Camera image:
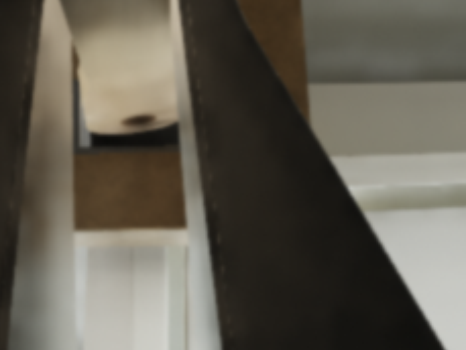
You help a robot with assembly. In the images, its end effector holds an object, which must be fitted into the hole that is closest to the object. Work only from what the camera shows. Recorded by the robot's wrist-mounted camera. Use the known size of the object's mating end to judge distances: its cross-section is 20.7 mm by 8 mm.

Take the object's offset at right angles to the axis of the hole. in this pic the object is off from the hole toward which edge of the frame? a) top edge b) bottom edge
b

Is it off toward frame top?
No

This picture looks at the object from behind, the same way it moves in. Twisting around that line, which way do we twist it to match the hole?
Clockwise.

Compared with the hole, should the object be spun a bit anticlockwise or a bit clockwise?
clockwise
